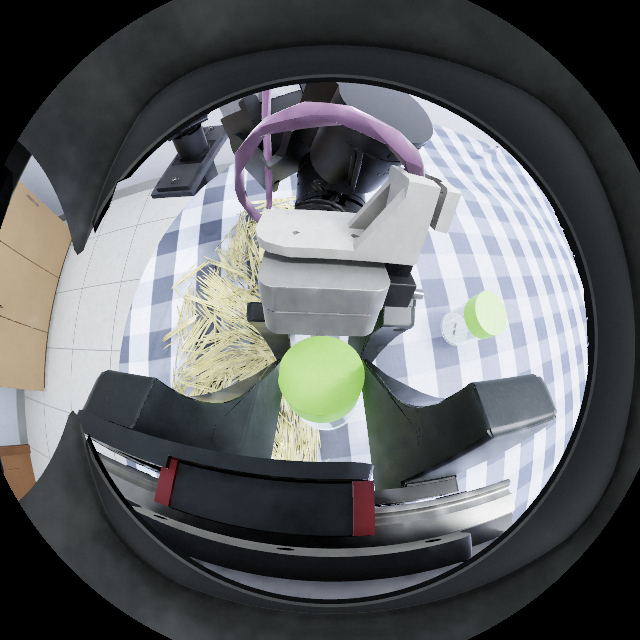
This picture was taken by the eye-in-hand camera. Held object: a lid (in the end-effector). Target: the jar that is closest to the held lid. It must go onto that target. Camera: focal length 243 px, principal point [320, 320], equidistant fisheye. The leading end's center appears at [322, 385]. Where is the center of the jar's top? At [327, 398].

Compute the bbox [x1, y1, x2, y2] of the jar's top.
[293, 365, 360, 430]

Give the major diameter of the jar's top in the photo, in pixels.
67 px

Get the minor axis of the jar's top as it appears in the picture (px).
64 px

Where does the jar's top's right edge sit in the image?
[360, 397]

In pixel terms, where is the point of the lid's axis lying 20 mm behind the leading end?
[321, 373]

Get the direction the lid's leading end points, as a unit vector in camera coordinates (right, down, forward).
[0.04, 0.58, 0.81]

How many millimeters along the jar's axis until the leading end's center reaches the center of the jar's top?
Unclear when looking along the axis: about 1 to 19 mm. A look from the side would help.

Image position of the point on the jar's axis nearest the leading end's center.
[328, 399]

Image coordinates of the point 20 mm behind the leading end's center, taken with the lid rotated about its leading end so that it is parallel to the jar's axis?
[324, 386]

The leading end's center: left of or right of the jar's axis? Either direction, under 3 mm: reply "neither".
left

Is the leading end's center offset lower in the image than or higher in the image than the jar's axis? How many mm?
higher, 9 mm

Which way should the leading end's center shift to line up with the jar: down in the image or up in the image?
down

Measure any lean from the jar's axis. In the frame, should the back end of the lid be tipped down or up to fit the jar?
down

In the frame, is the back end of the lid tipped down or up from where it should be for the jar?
up

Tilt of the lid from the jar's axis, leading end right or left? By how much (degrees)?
right, 6°

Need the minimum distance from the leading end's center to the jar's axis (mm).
10 mm
